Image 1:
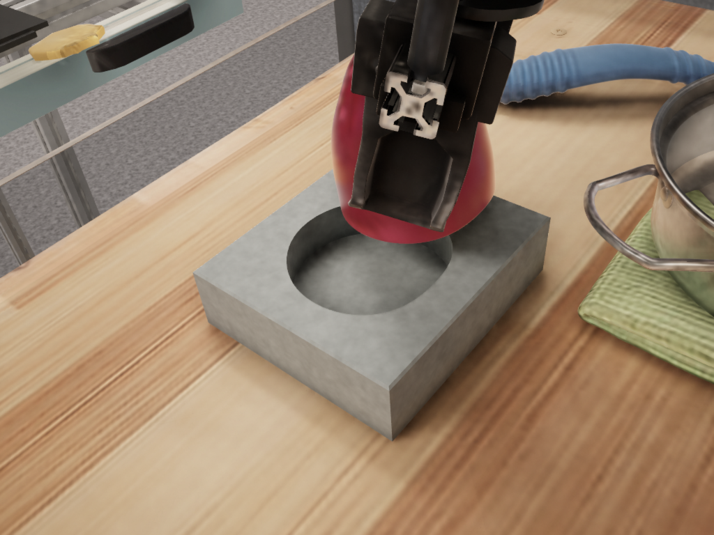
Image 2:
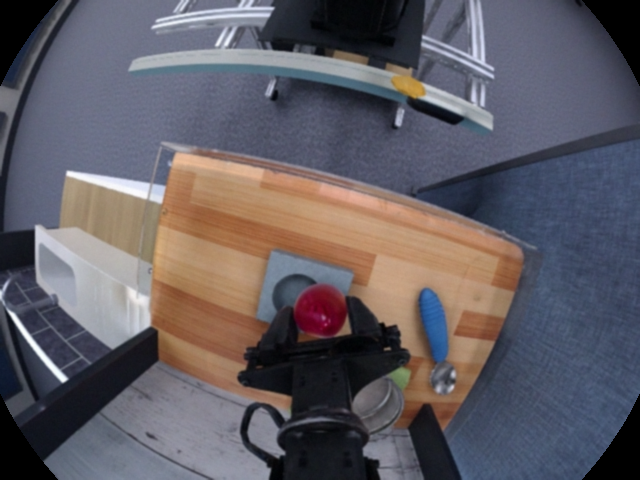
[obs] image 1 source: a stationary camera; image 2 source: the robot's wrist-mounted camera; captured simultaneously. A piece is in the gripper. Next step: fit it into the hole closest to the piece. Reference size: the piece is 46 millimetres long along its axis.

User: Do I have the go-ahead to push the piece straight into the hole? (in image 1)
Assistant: Not yet. Swing the piece's back end 4.9 degrees right and 2.8 degrees to the near side, pivoting on its leading end. Move the piece 13.3 mm left and 16.4 mm to the near side. Then slide it straight in.
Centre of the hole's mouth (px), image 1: (368, 253)
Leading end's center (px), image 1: (416, 195)
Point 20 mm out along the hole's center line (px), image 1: (363, 190)
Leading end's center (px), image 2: (321, 307)
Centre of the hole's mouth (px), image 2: (297, 298)
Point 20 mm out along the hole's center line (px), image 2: (293, 307)
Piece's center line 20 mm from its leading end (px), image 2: (320, 314)
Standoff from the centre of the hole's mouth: 5.5 mm
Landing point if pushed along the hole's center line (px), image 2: (321, 305)
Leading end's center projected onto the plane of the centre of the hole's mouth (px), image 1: (417, 211)
